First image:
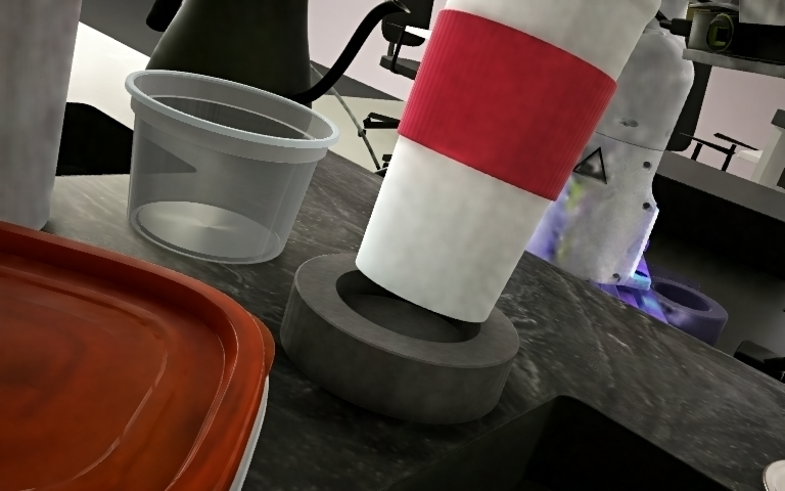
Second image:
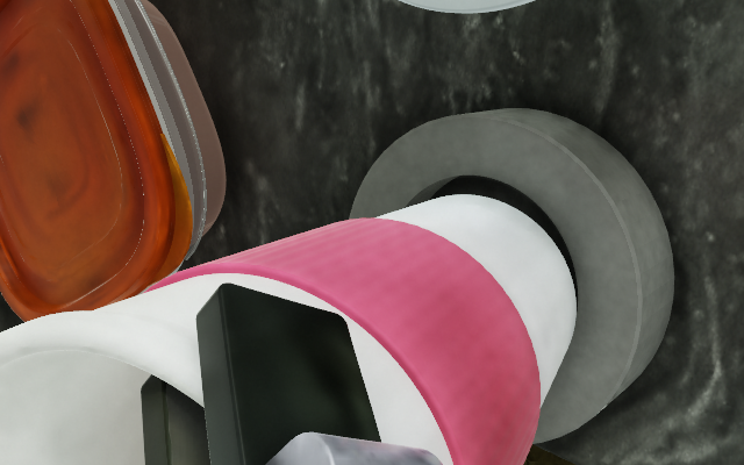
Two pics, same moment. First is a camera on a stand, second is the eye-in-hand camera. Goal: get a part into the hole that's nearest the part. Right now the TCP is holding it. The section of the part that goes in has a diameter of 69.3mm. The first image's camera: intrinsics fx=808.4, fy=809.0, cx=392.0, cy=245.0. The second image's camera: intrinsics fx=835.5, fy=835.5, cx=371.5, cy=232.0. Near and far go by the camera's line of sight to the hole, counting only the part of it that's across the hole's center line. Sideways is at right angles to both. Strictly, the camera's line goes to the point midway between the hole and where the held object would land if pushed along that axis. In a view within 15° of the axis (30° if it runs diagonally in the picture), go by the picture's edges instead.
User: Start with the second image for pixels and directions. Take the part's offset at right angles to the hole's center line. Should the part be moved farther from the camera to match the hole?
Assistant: Yes
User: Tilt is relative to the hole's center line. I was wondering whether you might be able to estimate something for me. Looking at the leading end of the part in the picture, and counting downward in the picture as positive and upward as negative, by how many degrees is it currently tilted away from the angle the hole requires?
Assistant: -7°
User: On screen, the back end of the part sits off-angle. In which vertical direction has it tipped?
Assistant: Down
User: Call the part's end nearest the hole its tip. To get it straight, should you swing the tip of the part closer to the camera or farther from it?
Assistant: closer
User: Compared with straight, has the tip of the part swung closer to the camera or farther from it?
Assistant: farther
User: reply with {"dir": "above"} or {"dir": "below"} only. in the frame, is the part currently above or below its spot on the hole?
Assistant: {"dir": "below"}
